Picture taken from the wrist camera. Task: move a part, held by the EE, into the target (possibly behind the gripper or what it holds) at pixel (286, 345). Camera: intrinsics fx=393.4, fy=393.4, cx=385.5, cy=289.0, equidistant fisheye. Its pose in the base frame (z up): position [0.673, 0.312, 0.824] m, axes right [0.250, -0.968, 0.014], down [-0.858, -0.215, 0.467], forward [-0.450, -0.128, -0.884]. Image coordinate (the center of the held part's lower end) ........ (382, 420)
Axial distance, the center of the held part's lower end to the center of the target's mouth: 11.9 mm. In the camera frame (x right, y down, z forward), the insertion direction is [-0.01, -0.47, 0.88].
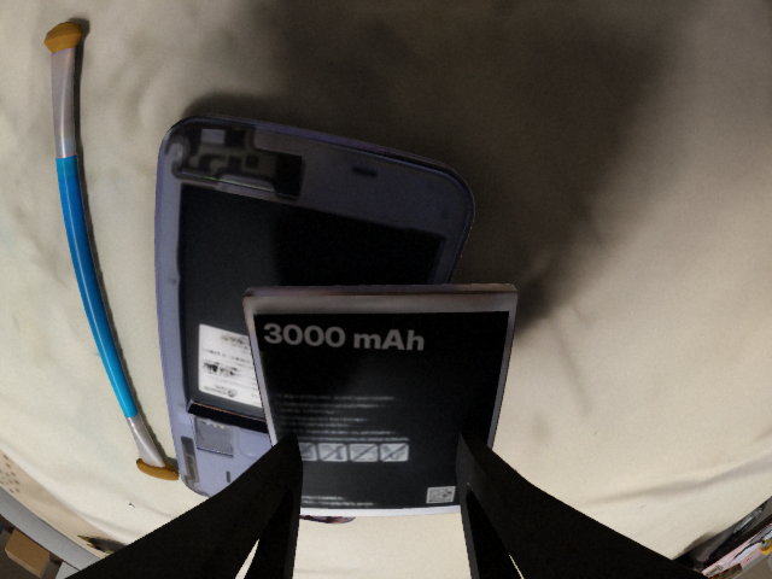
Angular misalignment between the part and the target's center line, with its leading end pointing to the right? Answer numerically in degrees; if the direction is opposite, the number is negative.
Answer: 1

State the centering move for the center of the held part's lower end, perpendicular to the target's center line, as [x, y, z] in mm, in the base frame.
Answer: [9.5, 29.6, 0.0]

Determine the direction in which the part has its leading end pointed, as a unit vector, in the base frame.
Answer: [-0.10, -0.02, -0.99]

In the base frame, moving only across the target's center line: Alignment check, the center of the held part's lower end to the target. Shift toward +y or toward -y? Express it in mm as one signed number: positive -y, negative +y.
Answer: -29.6

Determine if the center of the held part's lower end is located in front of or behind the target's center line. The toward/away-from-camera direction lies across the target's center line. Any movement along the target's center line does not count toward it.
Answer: behind

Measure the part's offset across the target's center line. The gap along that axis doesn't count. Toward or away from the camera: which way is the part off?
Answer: Away from the camera

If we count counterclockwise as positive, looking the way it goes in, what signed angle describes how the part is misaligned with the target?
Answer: 15°

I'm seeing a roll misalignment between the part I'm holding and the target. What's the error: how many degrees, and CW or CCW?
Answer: 15° CCW

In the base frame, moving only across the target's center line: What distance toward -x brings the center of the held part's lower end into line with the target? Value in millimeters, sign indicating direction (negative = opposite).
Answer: -9.5

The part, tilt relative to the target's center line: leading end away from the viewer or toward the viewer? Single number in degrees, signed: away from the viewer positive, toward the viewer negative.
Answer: 6

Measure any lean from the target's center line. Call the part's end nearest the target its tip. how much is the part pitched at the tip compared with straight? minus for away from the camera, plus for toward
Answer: -6°

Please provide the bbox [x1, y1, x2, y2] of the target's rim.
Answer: [180, 182, 447, 454]

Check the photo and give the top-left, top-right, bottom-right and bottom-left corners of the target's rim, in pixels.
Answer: (180, 182), (447, 240), (370, 454), (185, 412)

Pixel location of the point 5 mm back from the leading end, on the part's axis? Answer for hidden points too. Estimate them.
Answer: (382, 432)

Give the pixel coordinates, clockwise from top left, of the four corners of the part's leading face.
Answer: (247, 286), (514, 283), (475, 500), (291, 503)

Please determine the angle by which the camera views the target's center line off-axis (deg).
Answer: 38°

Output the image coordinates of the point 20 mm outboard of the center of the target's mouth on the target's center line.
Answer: (271, 394)

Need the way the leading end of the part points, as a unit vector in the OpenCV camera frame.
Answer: [-0.02, -0.37, 0.93]

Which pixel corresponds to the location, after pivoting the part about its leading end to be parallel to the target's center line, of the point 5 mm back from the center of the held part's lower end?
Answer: (382, 433)

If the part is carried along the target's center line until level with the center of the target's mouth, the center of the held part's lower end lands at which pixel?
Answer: (382, 391)
